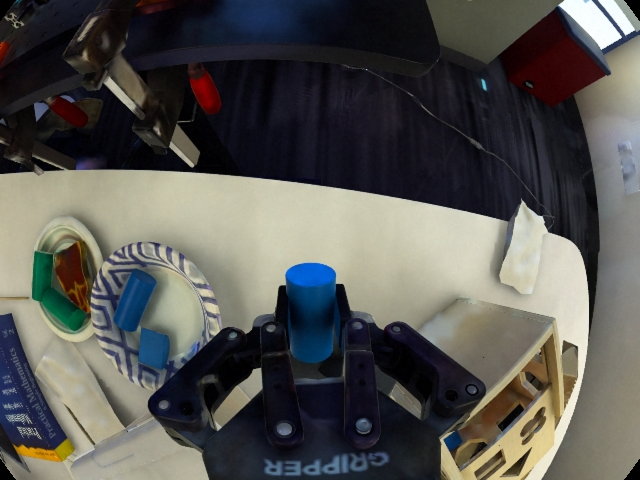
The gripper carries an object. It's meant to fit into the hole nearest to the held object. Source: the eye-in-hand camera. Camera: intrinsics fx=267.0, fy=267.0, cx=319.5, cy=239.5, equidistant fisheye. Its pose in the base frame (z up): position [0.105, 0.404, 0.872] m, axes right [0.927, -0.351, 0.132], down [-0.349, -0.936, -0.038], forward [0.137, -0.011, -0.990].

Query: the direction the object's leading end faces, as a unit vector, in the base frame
[-0.28, -0.87, -0.40]
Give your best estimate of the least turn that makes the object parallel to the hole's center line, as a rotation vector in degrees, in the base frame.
[5, -2, 1]
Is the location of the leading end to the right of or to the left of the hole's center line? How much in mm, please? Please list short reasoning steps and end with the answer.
Leading end at [311, 348], hole at [339, 361]
Gap along the axis ≈ 16.5 mm
Pushed straight in, it lands at [312, 362]
Its miss has a component of 27.2 px to the left
Scale that way ≈ 1.36 px/mm
Offset = 27.2 / 1.36 = 20.0 mm
So: Left, 20.0 mm
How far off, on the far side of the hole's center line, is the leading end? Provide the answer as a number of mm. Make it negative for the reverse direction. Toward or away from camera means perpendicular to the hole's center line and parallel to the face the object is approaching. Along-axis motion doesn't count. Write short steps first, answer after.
Leading end at [311, 348], hole at [339, 361]
Gap along the axis ≈ 16.5 mm
Pushed straight in, it lands at [312, 362]
Its miss has a component of 1.6 px nearer to the camera
Scale that way ≈ 1.05 px/mm
Offset = 1.6 / 1.05 = 1.5 mm
So: -1.5
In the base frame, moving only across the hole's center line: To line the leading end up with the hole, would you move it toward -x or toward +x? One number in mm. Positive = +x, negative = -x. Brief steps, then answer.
Move to the right ≈ 20.0 mm, along [0.92, -0.37, 0.16]
Move further from the camera ≈ 1.5 mm, along [0.32, 0.40, -0.86]
x: 20.0 × 0.92 + 1.5 × 0.32 = 18.9 mm
So: 18.9
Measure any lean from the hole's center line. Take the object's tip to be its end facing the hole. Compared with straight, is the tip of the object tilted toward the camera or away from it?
The tip is tilted 6° toward the camera.
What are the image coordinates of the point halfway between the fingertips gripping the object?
[311, 296]
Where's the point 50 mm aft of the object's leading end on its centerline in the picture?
[310, 287]
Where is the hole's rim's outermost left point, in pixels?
[315, 360]
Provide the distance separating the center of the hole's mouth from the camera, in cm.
20.4 cm
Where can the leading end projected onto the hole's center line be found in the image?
[340, 347]
